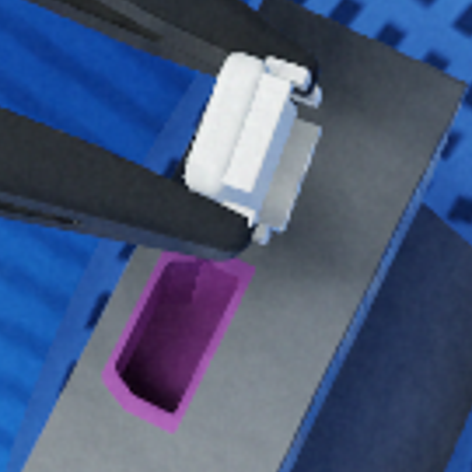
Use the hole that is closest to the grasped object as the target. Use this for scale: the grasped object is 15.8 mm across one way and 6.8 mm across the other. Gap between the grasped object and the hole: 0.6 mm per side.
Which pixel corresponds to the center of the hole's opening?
(174, 330)

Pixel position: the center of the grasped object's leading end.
(272, 171)

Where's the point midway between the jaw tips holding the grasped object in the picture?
(279, 164)

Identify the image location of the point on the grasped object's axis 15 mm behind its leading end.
(250, 142)

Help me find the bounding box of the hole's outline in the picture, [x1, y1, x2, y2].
[116, 260, 236, 414]

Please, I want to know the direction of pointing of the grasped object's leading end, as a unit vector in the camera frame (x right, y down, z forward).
[0.20, 0.12, 0.97]

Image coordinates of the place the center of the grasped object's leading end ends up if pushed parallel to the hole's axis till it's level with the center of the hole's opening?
(238, 286)

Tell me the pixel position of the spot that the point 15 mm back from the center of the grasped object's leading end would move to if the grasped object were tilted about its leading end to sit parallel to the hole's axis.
(288, 116)

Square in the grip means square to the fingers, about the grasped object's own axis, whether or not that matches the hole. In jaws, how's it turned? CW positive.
-2°

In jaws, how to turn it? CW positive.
+2°

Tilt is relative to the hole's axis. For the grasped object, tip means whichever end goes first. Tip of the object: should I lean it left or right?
Left.

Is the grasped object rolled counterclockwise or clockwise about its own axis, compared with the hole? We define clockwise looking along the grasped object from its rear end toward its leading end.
Counterclockwise

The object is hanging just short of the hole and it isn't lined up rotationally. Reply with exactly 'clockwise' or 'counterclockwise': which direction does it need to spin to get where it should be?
clockwise

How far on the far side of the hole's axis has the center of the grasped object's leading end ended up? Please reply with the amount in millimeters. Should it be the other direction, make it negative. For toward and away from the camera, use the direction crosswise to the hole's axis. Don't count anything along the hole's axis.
7

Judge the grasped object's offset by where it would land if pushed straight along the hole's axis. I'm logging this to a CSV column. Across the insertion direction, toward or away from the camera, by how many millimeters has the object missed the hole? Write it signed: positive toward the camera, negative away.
-7

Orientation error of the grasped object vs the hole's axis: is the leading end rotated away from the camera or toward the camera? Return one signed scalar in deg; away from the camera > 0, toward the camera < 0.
13
